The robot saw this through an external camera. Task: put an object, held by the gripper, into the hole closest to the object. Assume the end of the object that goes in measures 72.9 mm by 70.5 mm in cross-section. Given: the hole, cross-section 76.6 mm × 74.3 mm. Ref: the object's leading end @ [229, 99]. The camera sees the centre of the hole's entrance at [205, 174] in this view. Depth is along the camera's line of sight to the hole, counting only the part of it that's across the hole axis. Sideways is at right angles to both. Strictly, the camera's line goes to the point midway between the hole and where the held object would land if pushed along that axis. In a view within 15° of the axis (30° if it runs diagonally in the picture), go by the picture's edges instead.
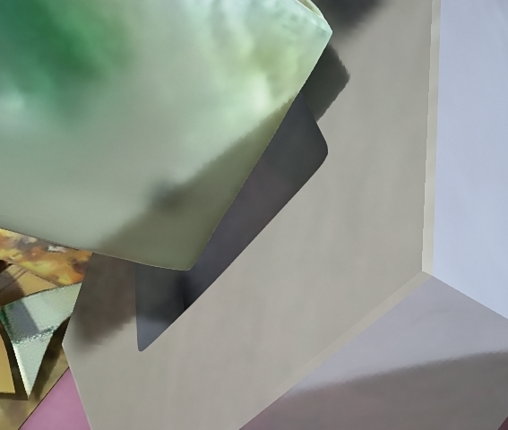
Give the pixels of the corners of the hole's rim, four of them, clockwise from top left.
[265, 16], [334, 160], [134, 362], [135, 182]
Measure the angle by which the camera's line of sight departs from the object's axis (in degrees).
70°
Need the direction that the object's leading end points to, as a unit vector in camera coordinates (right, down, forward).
[0.84, 0.28, 0.46]
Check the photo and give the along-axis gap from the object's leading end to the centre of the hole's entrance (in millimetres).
5.7 mm
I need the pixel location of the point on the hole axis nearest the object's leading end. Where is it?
[188, 165]
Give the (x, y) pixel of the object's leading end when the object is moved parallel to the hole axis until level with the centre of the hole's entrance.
[246, 110]
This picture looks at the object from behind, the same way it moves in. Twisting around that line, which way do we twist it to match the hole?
Clockwise.
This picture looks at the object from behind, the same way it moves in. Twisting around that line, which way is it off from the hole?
Counterclockwise.
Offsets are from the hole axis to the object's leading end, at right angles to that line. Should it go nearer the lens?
No
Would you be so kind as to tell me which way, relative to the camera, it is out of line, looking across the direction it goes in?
Toward the camera
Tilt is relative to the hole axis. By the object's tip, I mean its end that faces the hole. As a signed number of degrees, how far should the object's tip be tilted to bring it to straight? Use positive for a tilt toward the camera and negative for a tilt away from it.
-2°
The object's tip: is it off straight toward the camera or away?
Toward, by 2°.
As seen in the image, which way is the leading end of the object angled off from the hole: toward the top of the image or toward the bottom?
top
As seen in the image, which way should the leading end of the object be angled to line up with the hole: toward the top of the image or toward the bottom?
bottom
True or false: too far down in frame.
False
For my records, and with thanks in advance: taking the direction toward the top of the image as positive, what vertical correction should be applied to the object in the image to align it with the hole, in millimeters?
-21.1 mm
